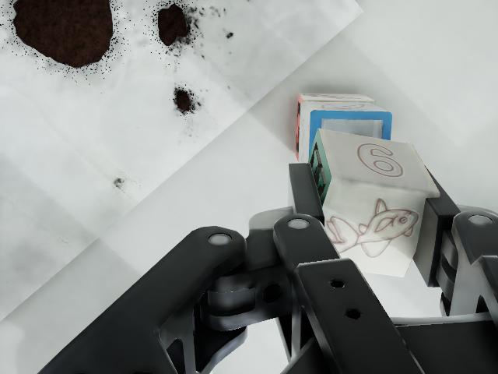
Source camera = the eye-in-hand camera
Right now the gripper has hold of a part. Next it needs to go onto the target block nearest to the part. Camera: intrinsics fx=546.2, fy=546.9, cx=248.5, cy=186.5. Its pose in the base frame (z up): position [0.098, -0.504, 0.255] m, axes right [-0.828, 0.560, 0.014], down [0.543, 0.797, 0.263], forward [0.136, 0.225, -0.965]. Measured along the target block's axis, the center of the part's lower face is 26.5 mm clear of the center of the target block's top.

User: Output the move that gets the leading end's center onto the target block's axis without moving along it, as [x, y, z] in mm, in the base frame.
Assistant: [-5.1, 0.2, 0.0]

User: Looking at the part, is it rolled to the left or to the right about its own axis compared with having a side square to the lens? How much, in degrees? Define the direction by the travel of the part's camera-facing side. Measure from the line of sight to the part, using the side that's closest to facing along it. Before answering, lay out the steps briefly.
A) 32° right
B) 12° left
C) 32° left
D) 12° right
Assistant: Across its leading end, its midline runs from (305, 168) to (395, 182)
Square to the camera, that would run from (306, 190) to (397, 160)
So it's rolled about 32° to the right
Final answer: A

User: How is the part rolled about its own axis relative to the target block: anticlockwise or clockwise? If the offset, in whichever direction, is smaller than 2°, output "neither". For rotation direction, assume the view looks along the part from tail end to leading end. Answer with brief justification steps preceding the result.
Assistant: Across its leading end, its midline runs from (305, 168) to (395, 182)
Matched to the target block, that would run from (304, 175) to (397, 176)
So it's rolled about 9° clockwise
Final answer: Clockwise

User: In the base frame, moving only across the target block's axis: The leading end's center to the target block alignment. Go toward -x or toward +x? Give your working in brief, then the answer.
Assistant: Move to the right ≈ 4.3 mm, along [-0.83, 0.56, 0.00]
Move toward the bottom of the picture ≈ -2.7 mm, along [0.56, 0.83, 0.00]
x: 4.3 × -0.83 + -2.7 × 0.56 = -5.1 mm
Final answer: -x

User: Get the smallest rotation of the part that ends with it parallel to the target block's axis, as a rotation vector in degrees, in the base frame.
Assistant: [14, -9, 0]

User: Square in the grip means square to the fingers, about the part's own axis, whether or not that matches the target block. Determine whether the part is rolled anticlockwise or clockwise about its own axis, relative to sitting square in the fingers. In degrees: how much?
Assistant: Clockwise, 12°

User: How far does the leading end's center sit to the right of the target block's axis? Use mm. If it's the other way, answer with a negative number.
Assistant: -4.3

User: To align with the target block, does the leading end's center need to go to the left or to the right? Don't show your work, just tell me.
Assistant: Right

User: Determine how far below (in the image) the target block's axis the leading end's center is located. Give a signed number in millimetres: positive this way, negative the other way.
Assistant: 2.7

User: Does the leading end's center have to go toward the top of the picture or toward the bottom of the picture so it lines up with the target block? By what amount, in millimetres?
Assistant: Up, 2.7 mm

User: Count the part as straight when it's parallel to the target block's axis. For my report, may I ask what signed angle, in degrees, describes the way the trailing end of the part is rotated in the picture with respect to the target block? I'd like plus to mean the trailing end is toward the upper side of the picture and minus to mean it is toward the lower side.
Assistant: -17°

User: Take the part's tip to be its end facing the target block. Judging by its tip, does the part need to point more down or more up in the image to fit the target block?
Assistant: down

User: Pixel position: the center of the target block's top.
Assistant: (349, 150)

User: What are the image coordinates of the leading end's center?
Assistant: (351, 175)

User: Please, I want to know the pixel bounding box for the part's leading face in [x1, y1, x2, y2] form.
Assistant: [295, 126, 411, 219]

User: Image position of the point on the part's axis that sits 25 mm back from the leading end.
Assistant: (366, 221)

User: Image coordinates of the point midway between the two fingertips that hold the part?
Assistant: (351, 192)

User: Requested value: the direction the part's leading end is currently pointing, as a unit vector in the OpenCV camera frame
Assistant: [-0.02, -0.53, 0.85]

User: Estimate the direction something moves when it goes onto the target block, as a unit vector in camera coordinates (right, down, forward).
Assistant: [-0.01, -0.26, 0.96]

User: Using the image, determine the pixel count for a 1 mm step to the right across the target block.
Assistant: 2.7

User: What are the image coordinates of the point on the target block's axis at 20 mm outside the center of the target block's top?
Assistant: (360, 162)

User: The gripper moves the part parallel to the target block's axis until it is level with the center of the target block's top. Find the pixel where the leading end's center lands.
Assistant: (337, 158)

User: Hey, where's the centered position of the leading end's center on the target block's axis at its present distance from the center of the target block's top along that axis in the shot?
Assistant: (365, 167)
